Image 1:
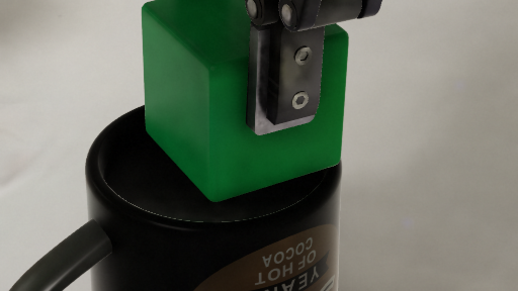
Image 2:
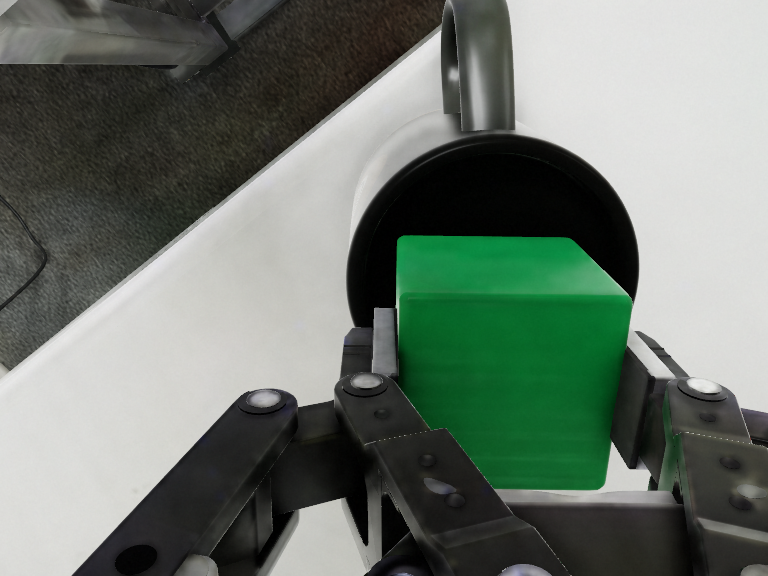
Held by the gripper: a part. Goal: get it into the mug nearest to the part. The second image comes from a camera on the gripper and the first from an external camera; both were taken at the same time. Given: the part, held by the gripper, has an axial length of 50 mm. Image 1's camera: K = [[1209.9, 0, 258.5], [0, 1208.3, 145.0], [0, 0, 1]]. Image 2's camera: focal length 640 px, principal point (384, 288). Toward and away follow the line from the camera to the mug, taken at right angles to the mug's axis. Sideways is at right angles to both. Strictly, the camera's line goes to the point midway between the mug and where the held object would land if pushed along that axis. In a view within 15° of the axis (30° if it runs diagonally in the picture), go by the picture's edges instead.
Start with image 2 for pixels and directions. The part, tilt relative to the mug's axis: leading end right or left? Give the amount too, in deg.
right, 1°
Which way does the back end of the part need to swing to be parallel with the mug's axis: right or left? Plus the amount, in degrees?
right, 1°
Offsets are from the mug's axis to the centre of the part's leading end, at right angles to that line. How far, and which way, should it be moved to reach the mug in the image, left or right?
7.1 mm right
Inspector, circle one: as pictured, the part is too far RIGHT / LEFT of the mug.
Left
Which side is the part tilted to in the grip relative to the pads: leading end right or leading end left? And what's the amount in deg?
0°
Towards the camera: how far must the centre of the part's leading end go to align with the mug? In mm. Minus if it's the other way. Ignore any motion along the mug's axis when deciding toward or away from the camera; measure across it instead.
6.1
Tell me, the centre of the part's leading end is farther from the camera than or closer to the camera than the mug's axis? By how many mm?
farther, 6.1 mm
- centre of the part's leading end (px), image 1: (241, 148)
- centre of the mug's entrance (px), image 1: (214, 153)
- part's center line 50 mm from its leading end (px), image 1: (244, 16)
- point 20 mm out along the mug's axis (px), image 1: (213, 103)
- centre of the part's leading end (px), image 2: (479, 315)
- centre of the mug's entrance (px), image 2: (493, 286)
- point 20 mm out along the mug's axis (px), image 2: (505, 312)
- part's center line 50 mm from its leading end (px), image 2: (509, 401)
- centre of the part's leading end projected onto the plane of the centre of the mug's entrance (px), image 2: (478, 313)
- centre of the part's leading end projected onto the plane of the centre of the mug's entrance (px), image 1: (241, 152)
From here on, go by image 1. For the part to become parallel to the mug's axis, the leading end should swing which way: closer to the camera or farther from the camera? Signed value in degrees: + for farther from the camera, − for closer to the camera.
0
